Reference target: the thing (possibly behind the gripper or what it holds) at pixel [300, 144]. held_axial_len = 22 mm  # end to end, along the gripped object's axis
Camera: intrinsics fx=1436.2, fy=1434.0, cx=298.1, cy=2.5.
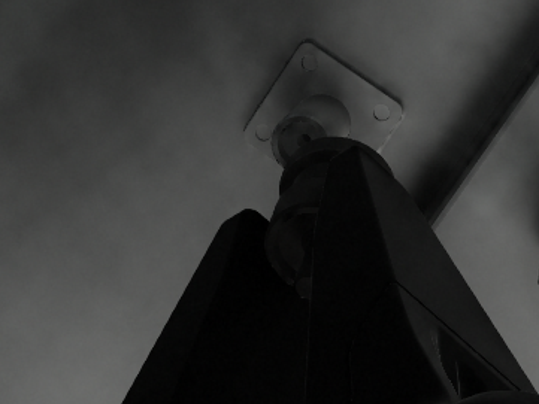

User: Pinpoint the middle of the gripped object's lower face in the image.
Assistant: (339, 184)

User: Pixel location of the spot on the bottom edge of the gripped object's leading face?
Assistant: (342, 232)

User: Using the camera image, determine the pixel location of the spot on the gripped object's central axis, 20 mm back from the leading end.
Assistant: (312, 277)

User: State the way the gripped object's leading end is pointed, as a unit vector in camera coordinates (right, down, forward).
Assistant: [0.19, -0.43, 0.88]

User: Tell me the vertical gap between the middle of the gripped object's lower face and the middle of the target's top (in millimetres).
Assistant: 5.4 mm

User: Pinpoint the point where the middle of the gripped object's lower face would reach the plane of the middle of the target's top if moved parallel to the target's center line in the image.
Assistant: (346, 174)

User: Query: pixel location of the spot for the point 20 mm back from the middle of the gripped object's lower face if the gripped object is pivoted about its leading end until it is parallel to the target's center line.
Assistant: (309, 225)

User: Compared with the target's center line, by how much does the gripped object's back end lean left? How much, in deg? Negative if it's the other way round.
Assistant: 0

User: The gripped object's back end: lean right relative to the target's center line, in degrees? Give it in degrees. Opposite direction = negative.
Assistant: 0

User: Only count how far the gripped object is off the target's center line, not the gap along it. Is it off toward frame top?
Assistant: No

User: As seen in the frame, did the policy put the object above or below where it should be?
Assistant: Below

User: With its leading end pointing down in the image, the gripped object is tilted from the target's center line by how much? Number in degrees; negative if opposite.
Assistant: -19

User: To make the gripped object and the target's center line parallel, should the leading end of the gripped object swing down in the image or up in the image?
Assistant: down

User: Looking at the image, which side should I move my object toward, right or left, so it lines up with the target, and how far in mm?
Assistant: Left, 6.2 mm

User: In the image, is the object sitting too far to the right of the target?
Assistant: Yes
